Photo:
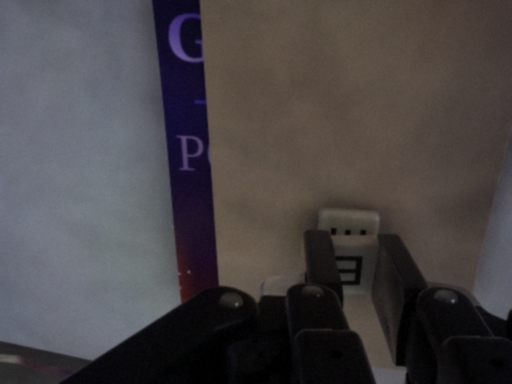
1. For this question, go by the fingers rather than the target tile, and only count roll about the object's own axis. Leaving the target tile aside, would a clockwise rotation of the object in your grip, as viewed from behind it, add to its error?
No

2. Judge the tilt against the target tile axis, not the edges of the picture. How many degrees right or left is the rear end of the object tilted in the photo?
8° right.
